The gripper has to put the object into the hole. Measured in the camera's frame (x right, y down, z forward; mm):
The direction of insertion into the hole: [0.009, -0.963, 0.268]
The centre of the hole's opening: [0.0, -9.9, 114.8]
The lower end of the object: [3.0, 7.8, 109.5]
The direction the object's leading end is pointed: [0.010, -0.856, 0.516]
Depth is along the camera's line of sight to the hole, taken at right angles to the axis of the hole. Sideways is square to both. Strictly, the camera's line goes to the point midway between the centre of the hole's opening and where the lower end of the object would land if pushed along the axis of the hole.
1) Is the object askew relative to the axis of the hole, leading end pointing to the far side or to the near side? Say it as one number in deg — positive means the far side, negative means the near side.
16
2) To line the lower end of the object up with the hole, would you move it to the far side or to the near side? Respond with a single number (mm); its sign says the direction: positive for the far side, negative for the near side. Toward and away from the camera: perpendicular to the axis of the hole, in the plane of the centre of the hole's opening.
0.3
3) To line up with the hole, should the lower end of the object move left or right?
Left
